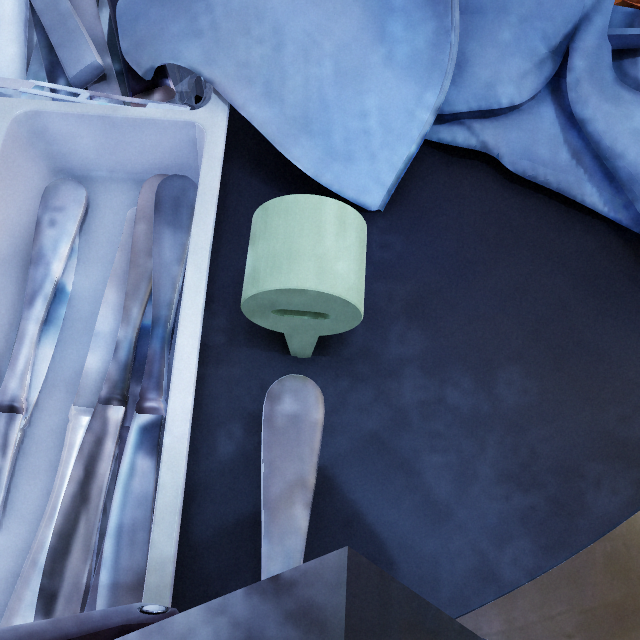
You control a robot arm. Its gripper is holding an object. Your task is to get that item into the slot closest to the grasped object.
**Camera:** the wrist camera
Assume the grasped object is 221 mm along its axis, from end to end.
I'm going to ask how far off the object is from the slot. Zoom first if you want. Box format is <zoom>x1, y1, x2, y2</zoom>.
<zoom>40, 280, 400, 640</zoom>
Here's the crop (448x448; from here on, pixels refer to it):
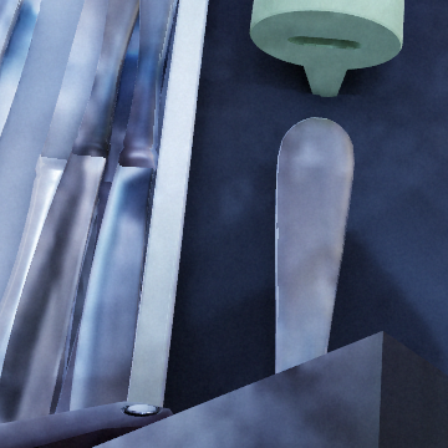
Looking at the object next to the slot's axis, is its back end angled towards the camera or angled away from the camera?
Towards
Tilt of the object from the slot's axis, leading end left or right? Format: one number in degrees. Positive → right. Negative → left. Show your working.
Leading end at [319, 118]
50 mm back along its center line: [304, 303]
If it were straight, that would be at [302, 304]
The difference has a component of 1.5 px right
At about 3.94 px/mm, that's 1.5 / 3.94 = 0.4 mm
Its back end leans asin(0.4 / 50) = 0° that way
Answer: 0
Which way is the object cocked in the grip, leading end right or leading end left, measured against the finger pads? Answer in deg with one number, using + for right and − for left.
-1
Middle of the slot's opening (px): [325, 42]
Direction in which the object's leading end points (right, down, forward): [0.05, -0.88, 0.47]
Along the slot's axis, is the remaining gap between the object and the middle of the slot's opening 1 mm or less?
No
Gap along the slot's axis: 24.0 mm
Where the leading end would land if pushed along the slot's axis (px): [326, 41]
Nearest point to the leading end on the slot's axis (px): [318, 119]
